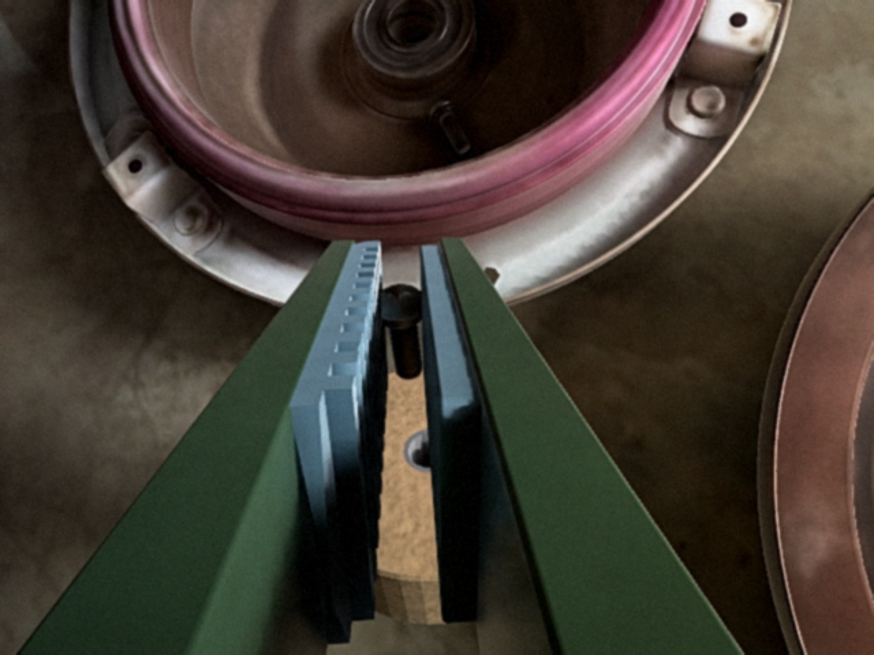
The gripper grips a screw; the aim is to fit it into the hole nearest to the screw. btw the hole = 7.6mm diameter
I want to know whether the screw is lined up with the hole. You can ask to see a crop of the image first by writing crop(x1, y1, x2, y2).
crop(290, 280, 550, 540)
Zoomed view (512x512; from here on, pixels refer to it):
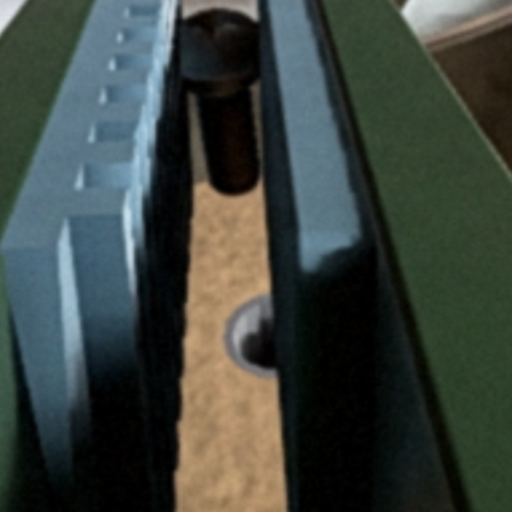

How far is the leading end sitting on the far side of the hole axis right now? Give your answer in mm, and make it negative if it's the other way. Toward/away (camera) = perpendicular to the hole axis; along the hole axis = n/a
8.0

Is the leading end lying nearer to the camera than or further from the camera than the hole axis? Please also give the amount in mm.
8.0 mm further

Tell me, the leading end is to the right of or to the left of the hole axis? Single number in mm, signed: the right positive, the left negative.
-2.0
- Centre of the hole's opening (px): (277, 333)
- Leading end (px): (235, 180)
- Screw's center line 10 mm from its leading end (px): (221, 87)
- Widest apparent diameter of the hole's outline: 89 px
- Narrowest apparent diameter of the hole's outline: 70 px
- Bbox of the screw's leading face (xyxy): [209, 162, 262, 198]
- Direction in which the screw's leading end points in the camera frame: [0.08, 0.80, 0.60]
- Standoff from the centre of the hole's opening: 11.0 mm
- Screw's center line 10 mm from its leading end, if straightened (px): (223, 87)
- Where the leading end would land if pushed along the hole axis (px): (247, 268)
